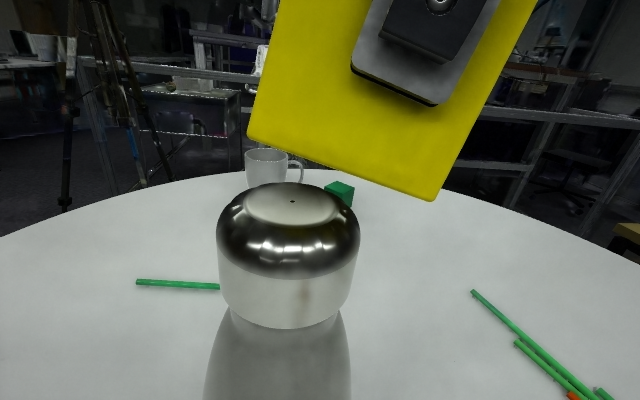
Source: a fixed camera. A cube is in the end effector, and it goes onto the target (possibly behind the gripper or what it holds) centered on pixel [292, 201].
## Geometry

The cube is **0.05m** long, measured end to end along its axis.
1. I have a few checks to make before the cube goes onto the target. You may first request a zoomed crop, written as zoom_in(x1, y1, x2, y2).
zoom_in(120, 0, 460, 340)
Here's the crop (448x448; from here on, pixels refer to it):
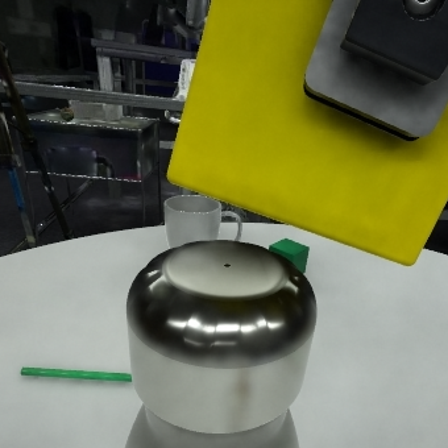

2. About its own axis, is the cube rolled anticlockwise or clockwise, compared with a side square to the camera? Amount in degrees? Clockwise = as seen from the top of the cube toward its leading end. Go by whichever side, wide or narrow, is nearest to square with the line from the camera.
5 degrees anticlockwise

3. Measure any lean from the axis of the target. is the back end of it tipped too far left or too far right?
right

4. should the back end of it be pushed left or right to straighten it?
left

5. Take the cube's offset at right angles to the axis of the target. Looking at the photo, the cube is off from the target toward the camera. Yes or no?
No

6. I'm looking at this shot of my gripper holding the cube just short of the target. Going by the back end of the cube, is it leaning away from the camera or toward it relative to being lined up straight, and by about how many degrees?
Away from the camera, 8°

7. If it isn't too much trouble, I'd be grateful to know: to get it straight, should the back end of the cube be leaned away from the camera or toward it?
Toward
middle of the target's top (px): x=227, y=265
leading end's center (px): x=288, y=205
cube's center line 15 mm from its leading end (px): x=310, y=145
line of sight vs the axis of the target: 62 degrees
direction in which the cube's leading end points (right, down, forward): [-0.33, 0.89, 0.31]
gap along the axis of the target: 10.1 mm
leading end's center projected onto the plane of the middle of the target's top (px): x=282, y=242
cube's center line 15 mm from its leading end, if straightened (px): x=297, y=142
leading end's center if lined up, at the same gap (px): x=230, y=222
